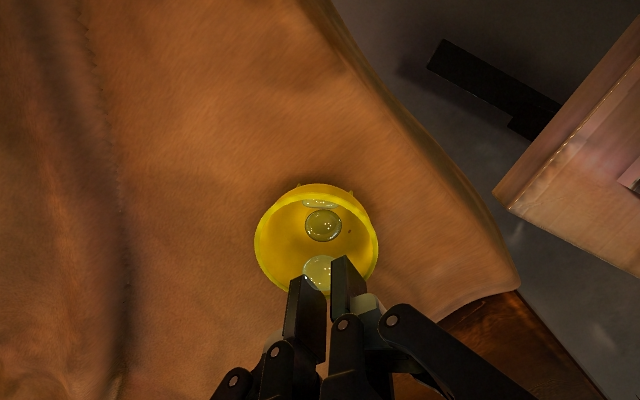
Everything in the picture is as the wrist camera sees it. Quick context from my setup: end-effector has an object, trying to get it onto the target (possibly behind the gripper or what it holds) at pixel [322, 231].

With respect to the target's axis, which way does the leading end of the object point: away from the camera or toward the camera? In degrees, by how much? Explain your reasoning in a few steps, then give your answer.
Leading end at (323, 269)
10 mm back along its center line: (322, 283)
If it were straight, that would be at (321, 282)
The difference has a component of 0.7 px away from the camera
At about 1.72 px/mm, that's 0.7 / 1.72 = 0.4 mm
Its rear end leans asin(0.4 / 10) = 2° that way, so its leading end points toward the camera
Answer: 2 degrees toward

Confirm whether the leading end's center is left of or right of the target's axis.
right

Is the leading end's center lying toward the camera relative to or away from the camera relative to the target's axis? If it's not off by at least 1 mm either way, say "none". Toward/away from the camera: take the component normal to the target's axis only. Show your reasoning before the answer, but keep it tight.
Leading end at (323, 269), target at (322, 231)
Gap along the axis ≈ 21.3 mm
Pushed straight on, it lands at (326, 246)
Its miss has a component of 14.3 px away from the camera
Scale that way ≈ 1.59 px/mm
Offset = 14.3 / 1.59 = 9.0 mm
Answer: away
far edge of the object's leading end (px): (321, 285)
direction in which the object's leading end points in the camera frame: [0.08, -0.46, 0.88]
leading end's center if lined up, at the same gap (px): (318, 253)
